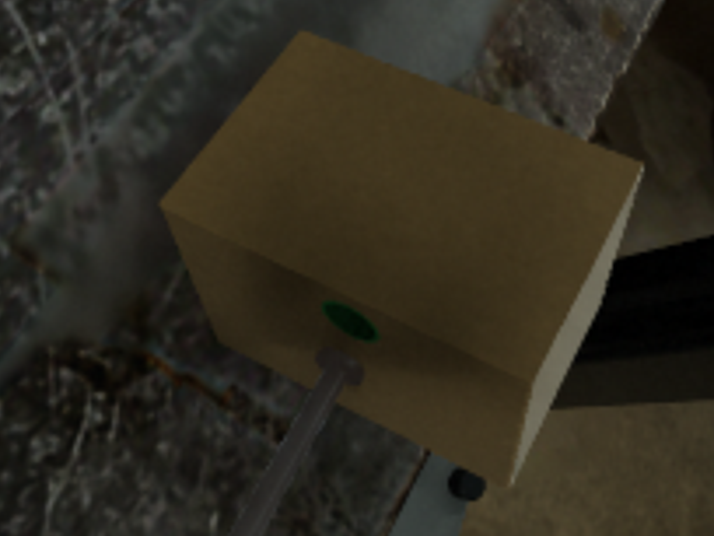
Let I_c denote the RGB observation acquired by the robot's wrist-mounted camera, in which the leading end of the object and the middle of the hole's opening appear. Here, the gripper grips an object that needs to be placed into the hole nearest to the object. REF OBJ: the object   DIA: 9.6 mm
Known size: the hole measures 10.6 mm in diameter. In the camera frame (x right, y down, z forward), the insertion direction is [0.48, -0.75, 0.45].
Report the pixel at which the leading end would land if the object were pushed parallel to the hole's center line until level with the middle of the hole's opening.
(359, 335)
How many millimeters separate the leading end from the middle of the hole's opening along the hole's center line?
5.2 mm
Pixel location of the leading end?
(344, 358)
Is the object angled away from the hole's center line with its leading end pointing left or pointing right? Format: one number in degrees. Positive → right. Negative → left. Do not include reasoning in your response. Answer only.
-3
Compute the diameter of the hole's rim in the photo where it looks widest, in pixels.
59
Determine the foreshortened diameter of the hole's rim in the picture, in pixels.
21
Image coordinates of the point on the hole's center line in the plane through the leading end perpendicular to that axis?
(335, 345)
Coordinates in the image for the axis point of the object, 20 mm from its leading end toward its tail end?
(290, 455)
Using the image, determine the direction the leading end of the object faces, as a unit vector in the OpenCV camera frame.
[0.43, -0.76, 0.49]
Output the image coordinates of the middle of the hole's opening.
(350, 321)
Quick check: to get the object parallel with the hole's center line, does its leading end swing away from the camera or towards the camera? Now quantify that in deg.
2° towards
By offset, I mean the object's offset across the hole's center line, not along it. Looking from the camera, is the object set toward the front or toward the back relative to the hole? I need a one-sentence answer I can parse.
It is set toward the back.
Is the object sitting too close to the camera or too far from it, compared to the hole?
Too far
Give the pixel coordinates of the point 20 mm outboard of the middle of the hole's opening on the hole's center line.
(290, 415)
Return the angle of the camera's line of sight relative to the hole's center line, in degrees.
68
